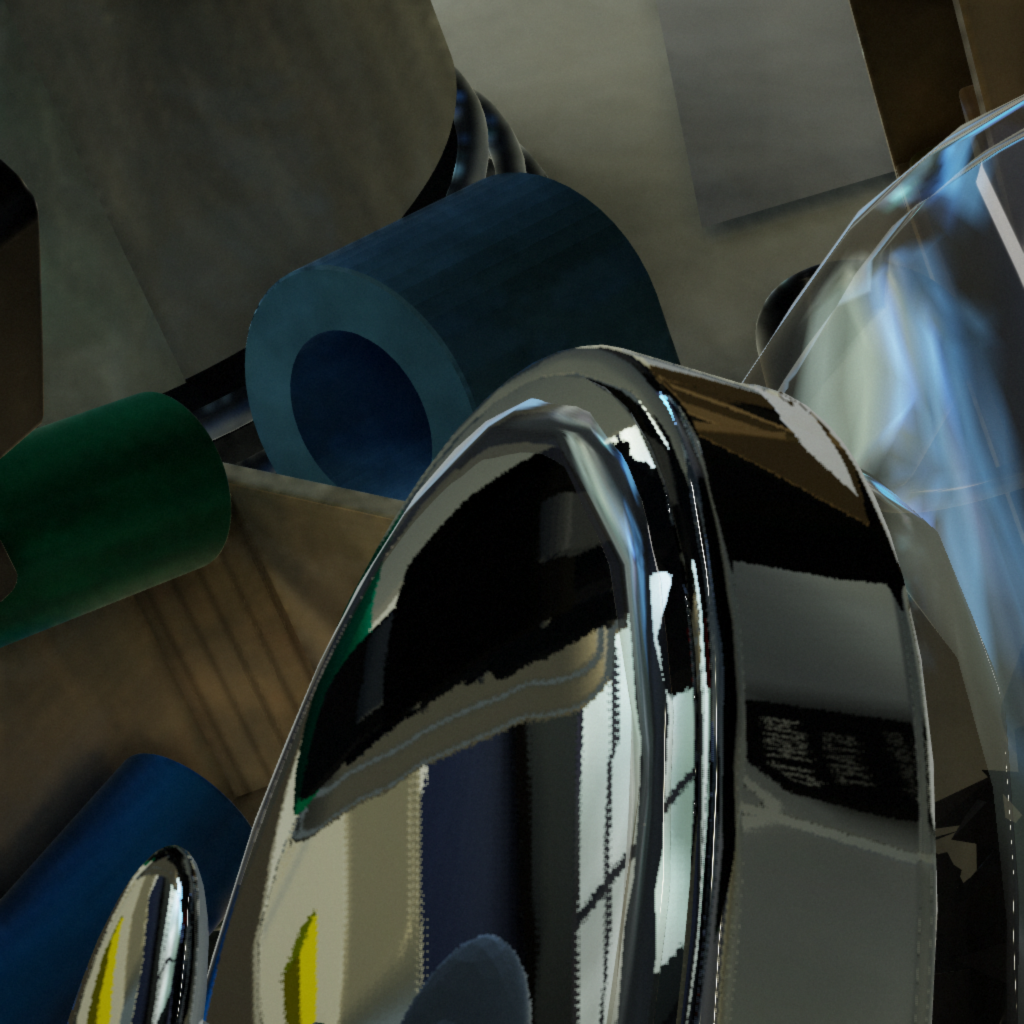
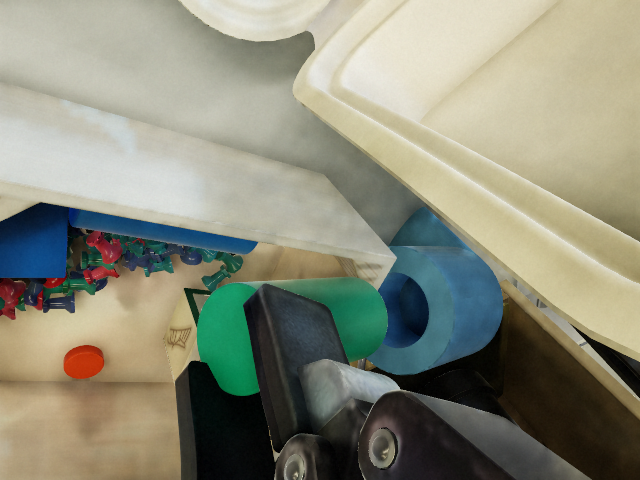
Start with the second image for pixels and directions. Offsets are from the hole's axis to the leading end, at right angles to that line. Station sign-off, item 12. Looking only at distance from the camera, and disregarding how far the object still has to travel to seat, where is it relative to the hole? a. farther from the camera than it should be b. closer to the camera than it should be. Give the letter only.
b

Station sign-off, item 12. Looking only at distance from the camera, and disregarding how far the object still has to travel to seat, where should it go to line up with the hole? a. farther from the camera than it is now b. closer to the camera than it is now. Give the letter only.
a

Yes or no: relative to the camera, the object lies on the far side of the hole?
No

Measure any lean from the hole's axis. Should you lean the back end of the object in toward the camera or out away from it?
away
